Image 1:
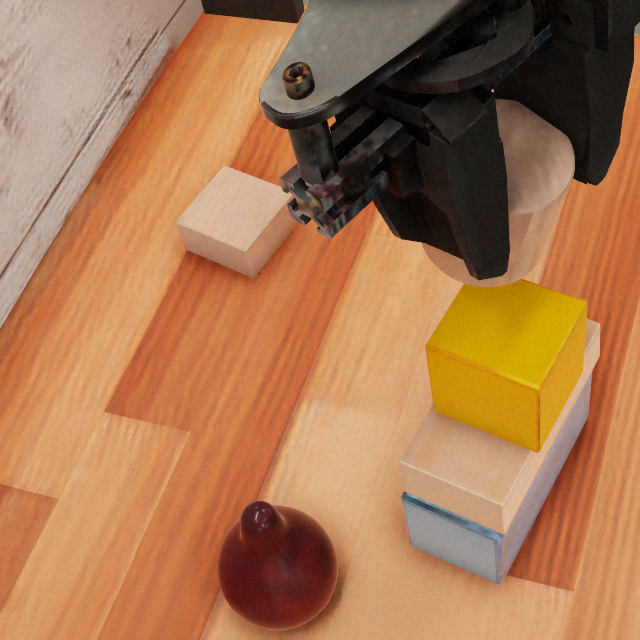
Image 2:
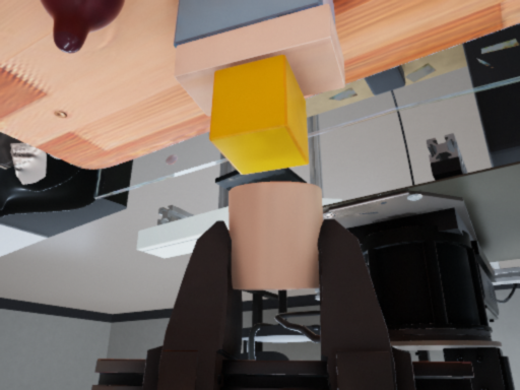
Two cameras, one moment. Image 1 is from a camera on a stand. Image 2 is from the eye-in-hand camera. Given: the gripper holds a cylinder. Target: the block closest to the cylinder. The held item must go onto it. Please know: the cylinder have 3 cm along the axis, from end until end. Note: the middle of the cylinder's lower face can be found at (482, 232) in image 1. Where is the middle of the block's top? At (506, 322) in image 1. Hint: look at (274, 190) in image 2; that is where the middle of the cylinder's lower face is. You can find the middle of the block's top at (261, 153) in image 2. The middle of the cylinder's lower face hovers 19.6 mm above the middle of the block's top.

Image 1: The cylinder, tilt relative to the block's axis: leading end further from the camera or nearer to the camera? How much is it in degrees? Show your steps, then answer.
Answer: If it were straight, the cylinder would be seen about 41° from end-on
It's seen about 33° from end-on
Its back end leans 41 - 33 = 8° nearer to the camera, so its leading end points further from the camera
=> Further, 8°

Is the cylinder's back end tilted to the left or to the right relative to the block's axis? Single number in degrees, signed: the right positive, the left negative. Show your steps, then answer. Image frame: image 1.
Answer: Leading end at (482, 232)
30 mm back along its center line: (504, 154)
If it were straight, that would be at (478, 137)
The difference has a component of 25.8 px to the right
At about 4.9 px/mm, that's 25.8 / 4.9 = 5.3 mm
Its back end leans asin(5.3 / 30) = 10° that way, so its leading end points to the left
=> 10

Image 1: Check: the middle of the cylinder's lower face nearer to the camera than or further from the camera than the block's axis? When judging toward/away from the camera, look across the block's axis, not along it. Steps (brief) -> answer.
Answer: Image 1: leading end at (482, 232), block at (506, 322)
Image 2: leading end at (274, 190), block at (261, 153)
Let g be the gap along the axis, d the offset away from image 1's camera, and s the offset to the right in image 1
s ≈ -4.8 mm
In image 1 it looks 20.7 mm out along the axis: 0.6 g + 0.8 d + 0.01 s = 20.7
In image 2 it looks 11.6 mm out along the axis: 0.88 g - 0.35 d + 0.33 s = 11.6
Solving: g = 19.5 mm, d = 11.3 mm
=> Further

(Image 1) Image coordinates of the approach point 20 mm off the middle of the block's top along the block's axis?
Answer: (505, 268)

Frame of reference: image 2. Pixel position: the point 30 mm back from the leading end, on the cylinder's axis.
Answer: (277, 287)

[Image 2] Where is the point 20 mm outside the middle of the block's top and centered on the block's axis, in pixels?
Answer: (261, 205)

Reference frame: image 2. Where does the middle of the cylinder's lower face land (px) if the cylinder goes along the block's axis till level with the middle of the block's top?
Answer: (274, 136)

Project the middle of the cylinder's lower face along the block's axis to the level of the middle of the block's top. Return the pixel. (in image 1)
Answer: (484, 286)
